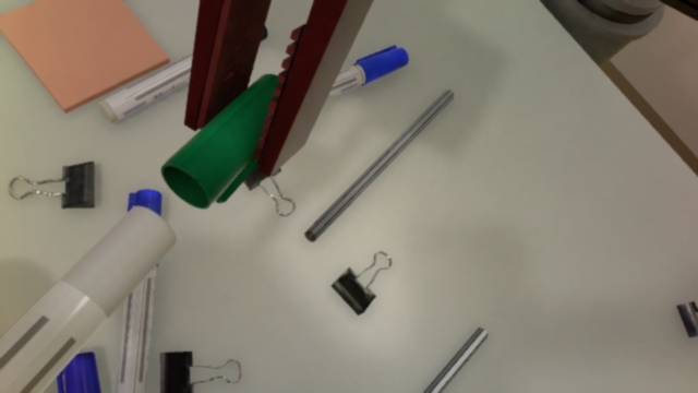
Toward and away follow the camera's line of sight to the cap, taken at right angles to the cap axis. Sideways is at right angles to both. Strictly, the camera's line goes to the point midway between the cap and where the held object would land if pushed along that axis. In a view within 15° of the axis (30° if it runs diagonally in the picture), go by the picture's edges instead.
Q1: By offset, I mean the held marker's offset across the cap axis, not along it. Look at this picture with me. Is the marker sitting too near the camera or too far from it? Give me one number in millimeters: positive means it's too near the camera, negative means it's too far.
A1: +2 mm
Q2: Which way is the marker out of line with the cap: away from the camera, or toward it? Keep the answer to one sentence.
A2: It is out of line toward the camera.
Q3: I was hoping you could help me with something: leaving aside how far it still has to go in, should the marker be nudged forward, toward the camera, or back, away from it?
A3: back
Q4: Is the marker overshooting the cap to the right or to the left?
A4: right
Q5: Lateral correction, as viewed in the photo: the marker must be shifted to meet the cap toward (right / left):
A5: Left
